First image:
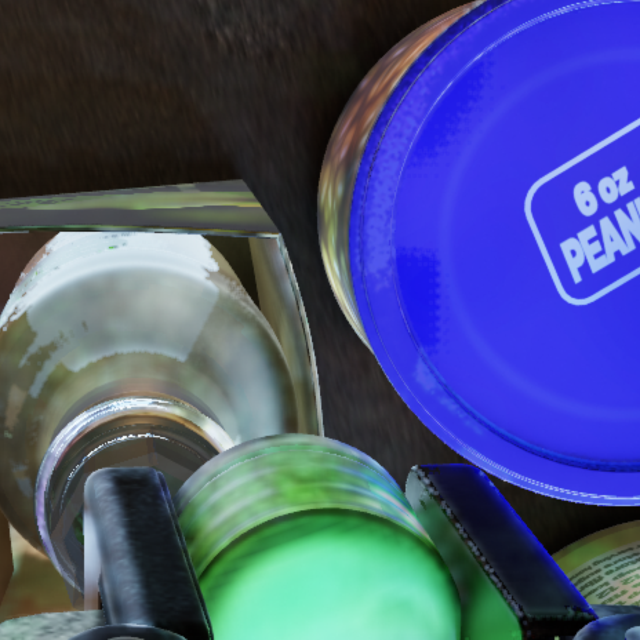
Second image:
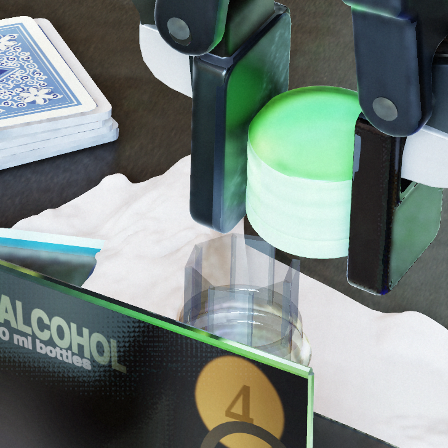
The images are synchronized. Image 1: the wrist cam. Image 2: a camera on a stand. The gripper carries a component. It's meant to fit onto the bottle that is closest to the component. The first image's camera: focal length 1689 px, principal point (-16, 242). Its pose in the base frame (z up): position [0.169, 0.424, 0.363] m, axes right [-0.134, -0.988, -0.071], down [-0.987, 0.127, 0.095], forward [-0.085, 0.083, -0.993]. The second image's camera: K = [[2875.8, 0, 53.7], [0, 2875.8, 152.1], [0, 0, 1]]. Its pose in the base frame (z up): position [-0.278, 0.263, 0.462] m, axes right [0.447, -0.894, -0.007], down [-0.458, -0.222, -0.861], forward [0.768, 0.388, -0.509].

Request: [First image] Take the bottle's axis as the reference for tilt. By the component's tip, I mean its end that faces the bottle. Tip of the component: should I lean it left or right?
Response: Right.

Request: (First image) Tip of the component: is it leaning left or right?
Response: Left.

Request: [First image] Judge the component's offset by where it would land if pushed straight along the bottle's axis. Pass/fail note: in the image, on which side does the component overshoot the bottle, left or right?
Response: Right

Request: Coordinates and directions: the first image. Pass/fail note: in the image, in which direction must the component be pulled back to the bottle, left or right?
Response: Left

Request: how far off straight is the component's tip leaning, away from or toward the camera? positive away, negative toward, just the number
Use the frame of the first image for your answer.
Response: -10°

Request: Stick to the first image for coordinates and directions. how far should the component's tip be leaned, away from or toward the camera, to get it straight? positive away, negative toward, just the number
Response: +10°

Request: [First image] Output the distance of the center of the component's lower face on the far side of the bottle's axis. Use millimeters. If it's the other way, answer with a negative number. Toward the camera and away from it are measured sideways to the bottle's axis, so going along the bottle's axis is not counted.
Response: 0
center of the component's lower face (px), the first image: (285, 554)
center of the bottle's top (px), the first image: (146, 547)
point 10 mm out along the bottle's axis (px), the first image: (149, 574)
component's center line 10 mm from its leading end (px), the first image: (305, 602)
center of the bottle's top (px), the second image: (242, 263)
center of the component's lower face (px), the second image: (320, 209)
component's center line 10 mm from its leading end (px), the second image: (321, 165)
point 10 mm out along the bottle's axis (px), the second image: (244, 215)
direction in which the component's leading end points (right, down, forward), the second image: [0.03, 0.76, 0.65]
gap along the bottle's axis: 14 mm
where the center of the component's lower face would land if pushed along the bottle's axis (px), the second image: (317, 277)
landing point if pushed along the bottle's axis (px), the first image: (271, 517)
